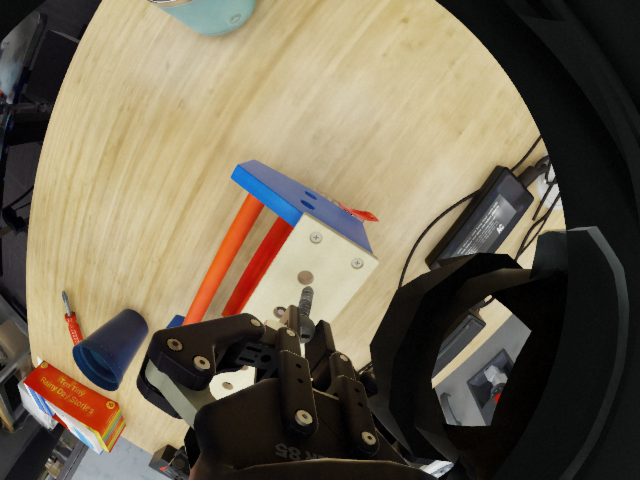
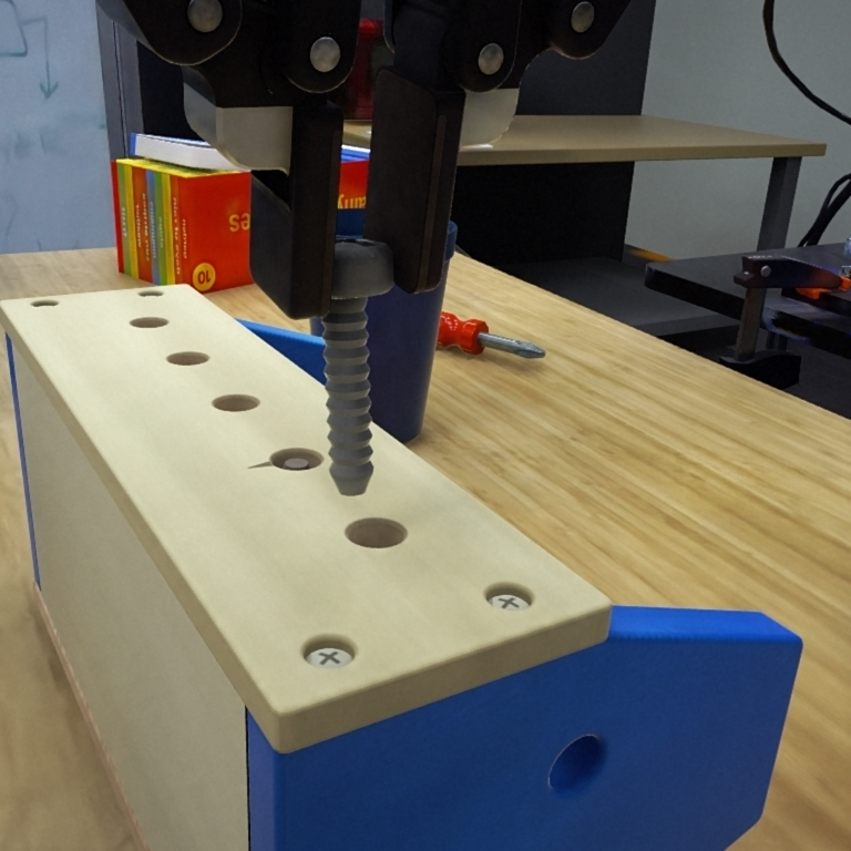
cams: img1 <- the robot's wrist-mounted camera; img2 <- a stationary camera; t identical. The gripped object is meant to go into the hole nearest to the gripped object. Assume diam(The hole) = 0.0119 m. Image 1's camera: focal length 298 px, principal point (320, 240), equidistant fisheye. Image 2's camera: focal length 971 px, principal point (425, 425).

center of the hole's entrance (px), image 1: (305, 278)
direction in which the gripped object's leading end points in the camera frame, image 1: [0.10, -0.44, 0.89]
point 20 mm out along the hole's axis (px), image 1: (303, 290)

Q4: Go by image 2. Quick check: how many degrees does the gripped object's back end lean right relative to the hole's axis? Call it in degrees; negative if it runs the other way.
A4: -4

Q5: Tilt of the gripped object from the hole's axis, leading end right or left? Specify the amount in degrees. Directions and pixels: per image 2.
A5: right, 4°
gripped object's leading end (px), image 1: (308, 288)
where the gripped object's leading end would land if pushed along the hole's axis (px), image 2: (351, 533)

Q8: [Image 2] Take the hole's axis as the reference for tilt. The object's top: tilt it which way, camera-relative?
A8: Toward the camera.

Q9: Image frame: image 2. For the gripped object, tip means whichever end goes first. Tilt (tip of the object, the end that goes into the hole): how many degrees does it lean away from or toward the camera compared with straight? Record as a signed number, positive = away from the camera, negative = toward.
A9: -6°
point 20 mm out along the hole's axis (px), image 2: (379, 444)
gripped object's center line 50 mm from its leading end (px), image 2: (341, 243)
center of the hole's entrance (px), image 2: (376, 532)
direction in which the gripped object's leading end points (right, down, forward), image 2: [0.02, 0.96, 0.29]

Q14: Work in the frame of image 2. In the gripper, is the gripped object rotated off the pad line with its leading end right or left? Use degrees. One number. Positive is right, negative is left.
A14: -1
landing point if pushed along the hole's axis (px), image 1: (309, 282)
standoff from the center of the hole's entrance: 9.8 mm
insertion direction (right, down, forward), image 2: [-0.05, 0.92, 0.39]
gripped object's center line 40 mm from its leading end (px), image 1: (300, 324)
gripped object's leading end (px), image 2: (352, 491)

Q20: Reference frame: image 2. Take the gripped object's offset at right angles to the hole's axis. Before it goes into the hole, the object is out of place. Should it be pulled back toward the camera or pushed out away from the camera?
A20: Pushed out
